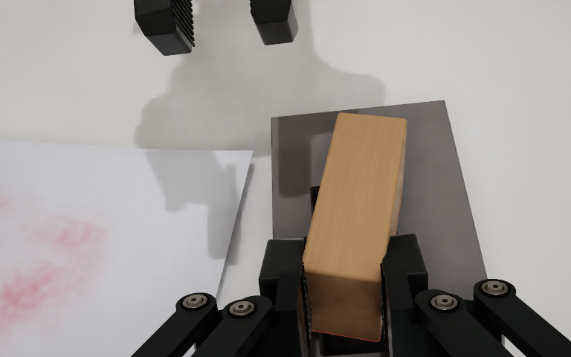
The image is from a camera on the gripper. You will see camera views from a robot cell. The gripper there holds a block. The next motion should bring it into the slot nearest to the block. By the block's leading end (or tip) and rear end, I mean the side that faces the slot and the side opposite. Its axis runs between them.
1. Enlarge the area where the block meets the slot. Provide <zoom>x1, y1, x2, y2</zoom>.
<zoom>210, 70, 490, 350</zoom>
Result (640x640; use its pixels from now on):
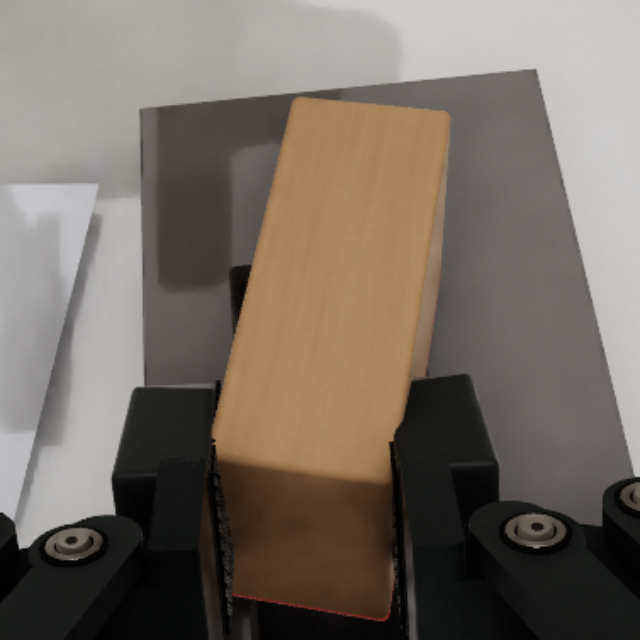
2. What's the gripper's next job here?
Roll the block 14 deg counterclockwise, as seen from its rear end. Then slide it straight in.
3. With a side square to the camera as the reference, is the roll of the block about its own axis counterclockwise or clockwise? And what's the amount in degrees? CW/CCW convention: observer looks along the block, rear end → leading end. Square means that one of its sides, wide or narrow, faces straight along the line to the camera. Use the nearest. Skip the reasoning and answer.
clockwise, 10 deg
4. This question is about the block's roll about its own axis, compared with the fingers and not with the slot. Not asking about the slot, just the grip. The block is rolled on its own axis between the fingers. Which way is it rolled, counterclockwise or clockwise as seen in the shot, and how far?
Clockwise, 12°
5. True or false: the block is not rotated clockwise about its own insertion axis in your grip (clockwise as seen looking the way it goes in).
False
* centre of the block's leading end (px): (340, 426)
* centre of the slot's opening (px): (337, 434)
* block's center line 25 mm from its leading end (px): (338, 295)
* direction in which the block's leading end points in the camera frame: [0.10, 0.61, 0.79]
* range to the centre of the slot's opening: 17.2 cm
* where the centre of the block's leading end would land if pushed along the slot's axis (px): (341, 431)
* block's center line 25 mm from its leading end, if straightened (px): (333, 296)
